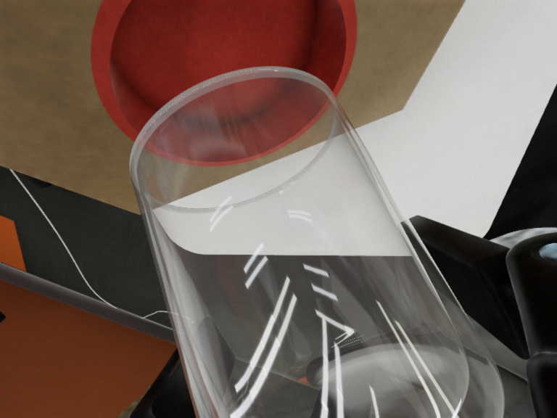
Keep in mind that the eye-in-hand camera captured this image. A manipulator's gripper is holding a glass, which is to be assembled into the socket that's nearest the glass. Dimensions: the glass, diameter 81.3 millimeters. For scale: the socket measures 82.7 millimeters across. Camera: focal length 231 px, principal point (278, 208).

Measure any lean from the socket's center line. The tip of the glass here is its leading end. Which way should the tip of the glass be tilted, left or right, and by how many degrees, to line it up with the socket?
Right, 3 degrees
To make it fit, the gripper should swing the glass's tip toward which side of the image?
Right
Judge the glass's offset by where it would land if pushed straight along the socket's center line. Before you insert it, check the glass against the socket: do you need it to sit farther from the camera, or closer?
Closer
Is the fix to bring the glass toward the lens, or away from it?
Toward the lens, 13 mm.
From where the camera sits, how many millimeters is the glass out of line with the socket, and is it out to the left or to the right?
8 mm, to the left
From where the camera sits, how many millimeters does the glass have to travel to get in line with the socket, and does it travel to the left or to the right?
8 mm, to the right
